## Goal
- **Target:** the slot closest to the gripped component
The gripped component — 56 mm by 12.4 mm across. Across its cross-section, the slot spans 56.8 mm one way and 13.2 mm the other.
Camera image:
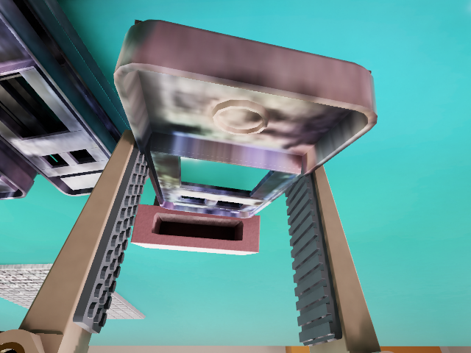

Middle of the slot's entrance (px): (198, 227)
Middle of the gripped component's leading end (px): (207, 204)
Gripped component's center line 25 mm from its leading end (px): (210, 195)
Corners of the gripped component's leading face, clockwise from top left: (169, 190), (245, 200), (243, 218), (166, 209)
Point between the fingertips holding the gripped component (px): (224, 159)
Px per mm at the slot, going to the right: 1.6
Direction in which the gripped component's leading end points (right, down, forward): [-0.18, 0.31, 0.93]
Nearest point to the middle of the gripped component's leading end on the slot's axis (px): (199, 226)
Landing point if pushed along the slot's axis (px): (206, 205)
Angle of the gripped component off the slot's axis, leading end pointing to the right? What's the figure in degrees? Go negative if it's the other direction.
-2
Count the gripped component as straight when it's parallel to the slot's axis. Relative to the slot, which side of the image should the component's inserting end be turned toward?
Right
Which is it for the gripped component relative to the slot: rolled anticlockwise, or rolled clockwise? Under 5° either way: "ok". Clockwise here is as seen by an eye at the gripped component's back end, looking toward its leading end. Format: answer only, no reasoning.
ok
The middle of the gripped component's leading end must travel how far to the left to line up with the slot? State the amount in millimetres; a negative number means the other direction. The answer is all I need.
4.5
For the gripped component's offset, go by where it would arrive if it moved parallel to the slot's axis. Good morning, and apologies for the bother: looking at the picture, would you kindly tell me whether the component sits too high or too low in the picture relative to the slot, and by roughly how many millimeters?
Too high, by 13.9 mm
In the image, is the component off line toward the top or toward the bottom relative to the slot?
Toward the top
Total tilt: 2°
